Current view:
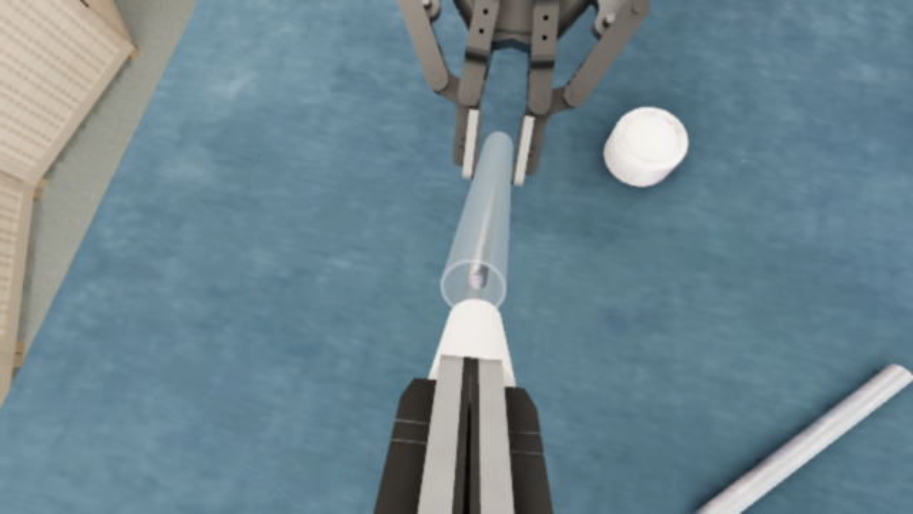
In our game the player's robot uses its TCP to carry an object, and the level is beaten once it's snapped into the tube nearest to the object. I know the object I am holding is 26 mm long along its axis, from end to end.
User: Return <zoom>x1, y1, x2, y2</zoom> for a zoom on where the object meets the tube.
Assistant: <zoom>410, 210, 560, 360</zoom>
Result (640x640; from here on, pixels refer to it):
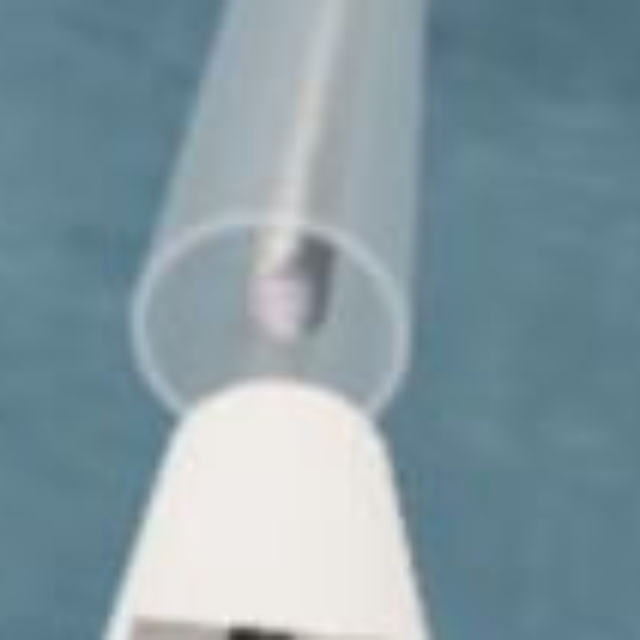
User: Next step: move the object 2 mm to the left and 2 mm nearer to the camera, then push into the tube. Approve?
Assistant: No. Swing the object's rear end 3° to the left, pivoting on its leading end. Then make that move, and guide it straight in.
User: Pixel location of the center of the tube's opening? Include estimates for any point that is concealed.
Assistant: (269, 338)
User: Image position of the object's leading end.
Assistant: (278, 465)
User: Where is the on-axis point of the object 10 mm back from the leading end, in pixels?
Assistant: (272, 565)
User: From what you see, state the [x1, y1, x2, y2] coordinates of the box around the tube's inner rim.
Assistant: [148, 229, 393, 441]
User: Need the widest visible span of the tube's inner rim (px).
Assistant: 245
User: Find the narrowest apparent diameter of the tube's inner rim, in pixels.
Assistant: 210
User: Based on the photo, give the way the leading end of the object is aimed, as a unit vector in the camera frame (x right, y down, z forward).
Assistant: [0.07, -0.50, 0.86]
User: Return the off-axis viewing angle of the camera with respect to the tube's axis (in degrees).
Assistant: 33
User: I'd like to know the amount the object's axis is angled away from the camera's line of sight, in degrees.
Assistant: 39
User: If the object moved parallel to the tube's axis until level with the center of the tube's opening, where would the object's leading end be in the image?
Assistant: (292, 363)
